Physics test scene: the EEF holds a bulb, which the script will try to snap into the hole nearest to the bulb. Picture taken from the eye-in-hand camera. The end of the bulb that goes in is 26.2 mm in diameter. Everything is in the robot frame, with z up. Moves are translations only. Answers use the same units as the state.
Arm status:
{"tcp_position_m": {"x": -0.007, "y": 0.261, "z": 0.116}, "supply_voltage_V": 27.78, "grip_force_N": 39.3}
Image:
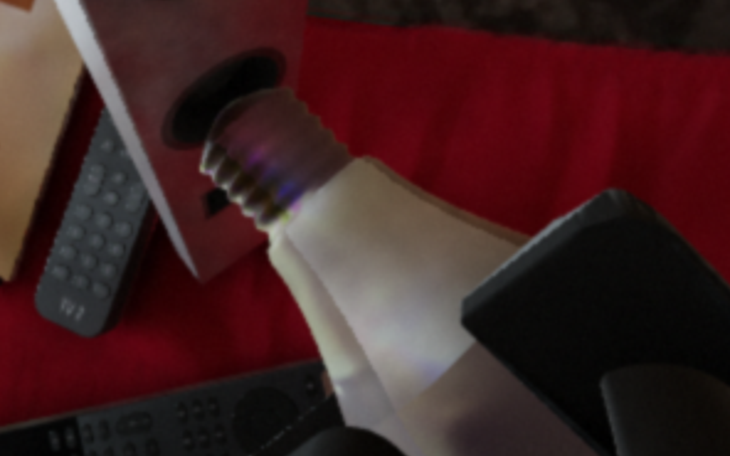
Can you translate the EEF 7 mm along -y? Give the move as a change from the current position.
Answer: {"x": 0.000, "y": -0.007, "z": 0.000}
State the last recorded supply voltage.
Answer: 27.78 V
